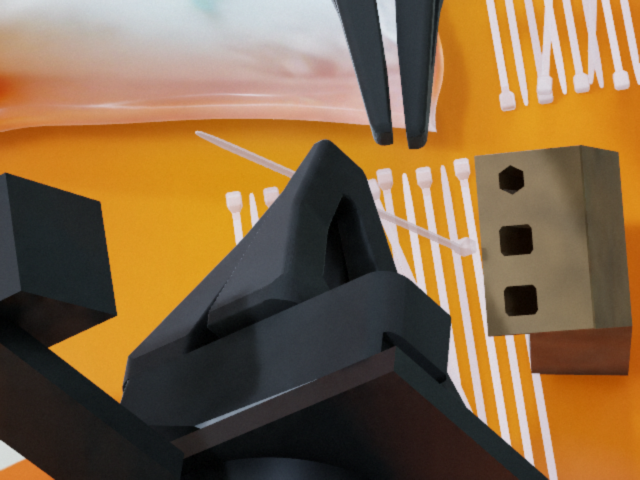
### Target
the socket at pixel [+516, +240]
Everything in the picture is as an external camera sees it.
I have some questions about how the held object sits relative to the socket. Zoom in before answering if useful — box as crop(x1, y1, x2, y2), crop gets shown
crop(400, 170, 580, 350)
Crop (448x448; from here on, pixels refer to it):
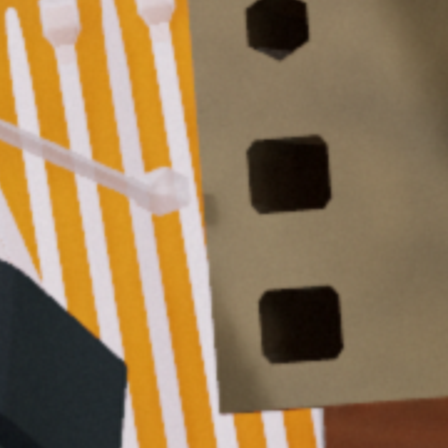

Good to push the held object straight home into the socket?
No. Swing the held object's back end 14° toward the bottom of the picture and 20° to the near side, pivoting on its leading end. Twist it 10° clockwise, as seen from its back end. Move the held object 0.0026 m toward the top of the picture and 0.0096 m to the near side. Then push it straight in.
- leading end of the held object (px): [175, 197]
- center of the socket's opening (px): [288, 174]
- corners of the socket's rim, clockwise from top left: [245, 141], [326, 133], [332, 208], [251, 215]
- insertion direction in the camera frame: [0.36, 0.01, 0.93]
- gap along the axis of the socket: 0.0047 m
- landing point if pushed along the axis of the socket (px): [190, 197]
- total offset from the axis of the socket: 0.0100 m
